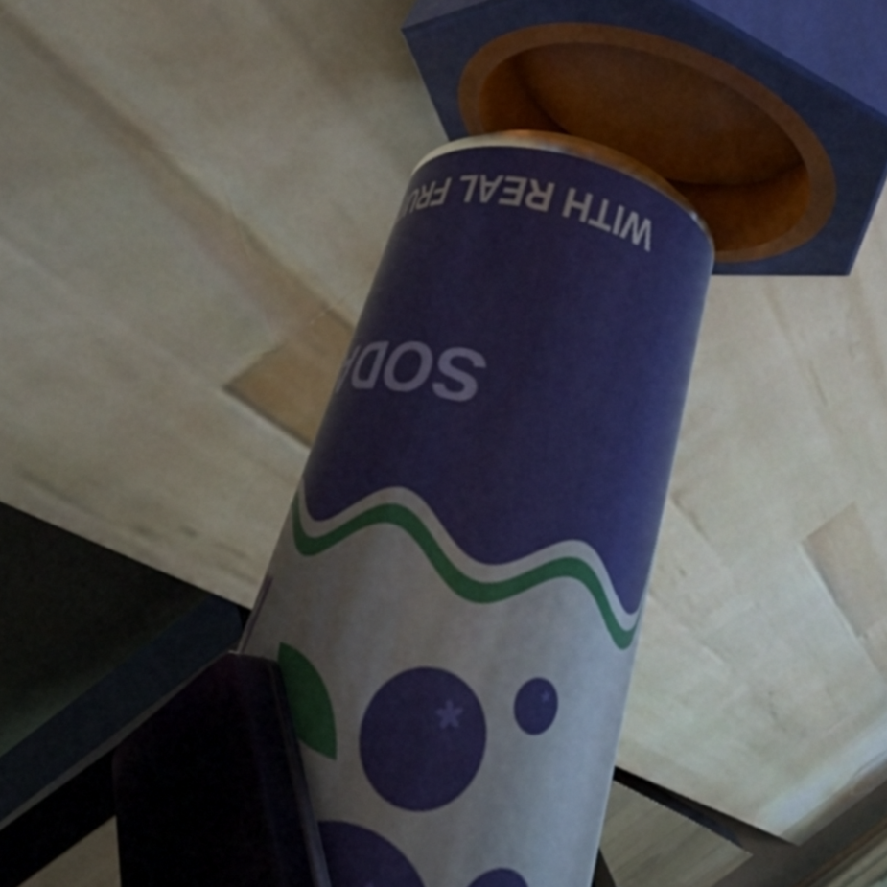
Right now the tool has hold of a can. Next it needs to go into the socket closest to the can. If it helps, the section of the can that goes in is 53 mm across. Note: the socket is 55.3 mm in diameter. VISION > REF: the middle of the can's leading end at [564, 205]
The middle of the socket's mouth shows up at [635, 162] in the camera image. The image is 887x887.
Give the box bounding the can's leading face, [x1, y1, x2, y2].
[439, 125, 696, 268]
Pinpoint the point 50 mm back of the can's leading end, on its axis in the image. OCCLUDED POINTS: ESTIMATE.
[486, 486]
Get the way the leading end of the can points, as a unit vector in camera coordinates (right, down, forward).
[0.26, -0.89, 0.38]
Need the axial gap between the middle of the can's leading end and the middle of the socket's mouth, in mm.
6.4 mm
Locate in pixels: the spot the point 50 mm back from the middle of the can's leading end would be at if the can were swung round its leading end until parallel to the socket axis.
[451, 476]
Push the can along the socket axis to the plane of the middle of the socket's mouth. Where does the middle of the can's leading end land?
[577, 175]
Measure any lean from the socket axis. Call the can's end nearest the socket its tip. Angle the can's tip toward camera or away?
toward
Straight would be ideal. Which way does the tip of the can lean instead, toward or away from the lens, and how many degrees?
Away from the lens, 3°
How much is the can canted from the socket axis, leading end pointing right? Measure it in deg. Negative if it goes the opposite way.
-6
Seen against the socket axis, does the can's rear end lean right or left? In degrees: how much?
Right, 6°
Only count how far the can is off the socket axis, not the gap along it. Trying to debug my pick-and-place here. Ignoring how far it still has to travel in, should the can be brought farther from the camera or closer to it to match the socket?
Closer
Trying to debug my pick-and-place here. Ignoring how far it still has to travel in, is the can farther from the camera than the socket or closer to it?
Farther
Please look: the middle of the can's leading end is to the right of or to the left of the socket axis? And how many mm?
Left, 8.2 mm
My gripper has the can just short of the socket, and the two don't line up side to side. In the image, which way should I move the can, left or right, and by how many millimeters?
Right, 8.2 mm
